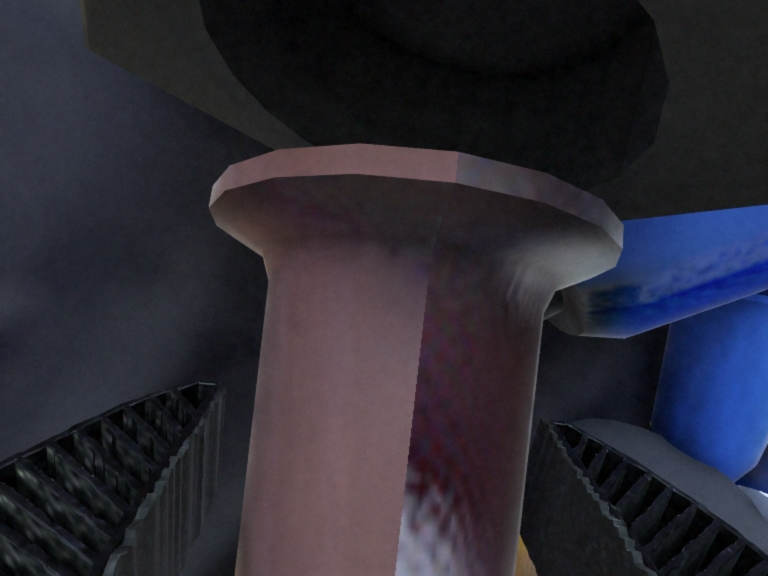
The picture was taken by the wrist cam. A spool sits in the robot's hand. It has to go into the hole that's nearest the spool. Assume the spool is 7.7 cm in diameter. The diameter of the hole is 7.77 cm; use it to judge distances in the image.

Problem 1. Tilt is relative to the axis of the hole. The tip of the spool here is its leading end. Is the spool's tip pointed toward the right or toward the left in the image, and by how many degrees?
Toward the left, 11.1°
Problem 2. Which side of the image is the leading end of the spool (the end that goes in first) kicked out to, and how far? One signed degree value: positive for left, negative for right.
11.1°
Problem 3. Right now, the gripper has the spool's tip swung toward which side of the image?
Left
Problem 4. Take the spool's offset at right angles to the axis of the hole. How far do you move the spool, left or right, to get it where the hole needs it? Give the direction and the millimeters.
7.0 mm left
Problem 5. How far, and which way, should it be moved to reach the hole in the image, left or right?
7.0 mm left
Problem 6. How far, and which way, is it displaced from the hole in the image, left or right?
7.0 mm right
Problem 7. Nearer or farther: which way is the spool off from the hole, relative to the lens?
Farther
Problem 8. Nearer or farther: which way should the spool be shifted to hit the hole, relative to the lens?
Nearer
